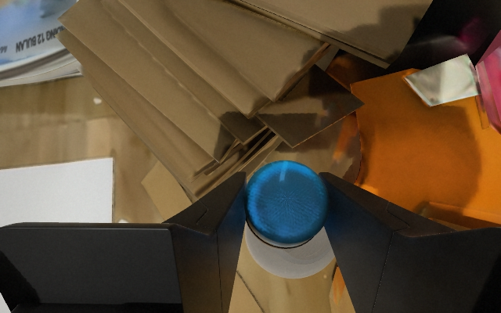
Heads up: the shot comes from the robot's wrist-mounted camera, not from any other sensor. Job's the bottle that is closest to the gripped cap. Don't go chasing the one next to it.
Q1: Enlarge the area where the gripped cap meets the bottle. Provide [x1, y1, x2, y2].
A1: [140, 123, 330, 313]
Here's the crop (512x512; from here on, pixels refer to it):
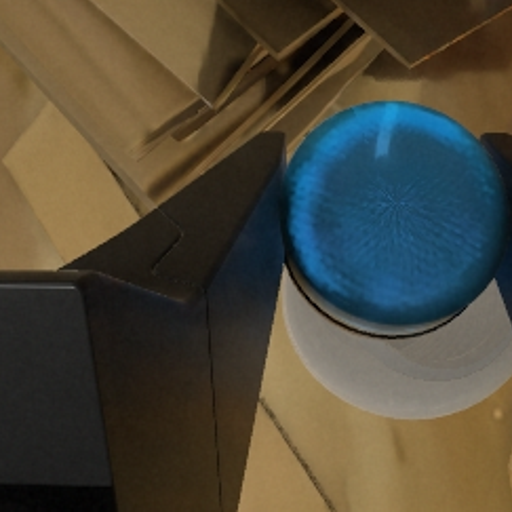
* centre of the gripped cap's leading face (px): (383,231)
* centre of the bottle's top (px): (441,289)
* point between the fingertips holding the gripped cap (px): (369,164)
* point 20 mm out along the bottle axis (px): (467,297)
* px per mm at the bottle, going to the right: 5.9
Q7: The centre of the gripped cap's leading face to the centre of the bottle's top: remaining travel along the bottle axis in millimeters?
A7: Unclear from nearly end-on: roughly 12 to 25 mm. A look from the side would help.
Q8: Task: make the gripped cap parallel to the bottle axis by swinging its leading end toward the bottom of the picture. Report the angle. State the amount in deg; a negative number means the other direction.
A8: -12
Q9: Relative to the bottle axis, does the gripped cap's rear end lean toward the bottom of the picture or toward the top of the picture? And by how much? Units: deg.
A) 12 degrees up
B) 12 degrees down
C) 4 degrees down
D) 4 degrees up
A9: A
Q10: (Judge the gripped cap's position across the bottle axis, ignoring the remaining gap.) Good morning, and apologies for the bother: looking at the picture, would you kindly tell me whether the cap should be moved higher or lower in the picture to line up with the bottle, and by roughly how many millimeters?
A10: Lower, by 9 mm
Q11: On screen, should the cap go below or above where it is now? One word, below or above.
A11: below
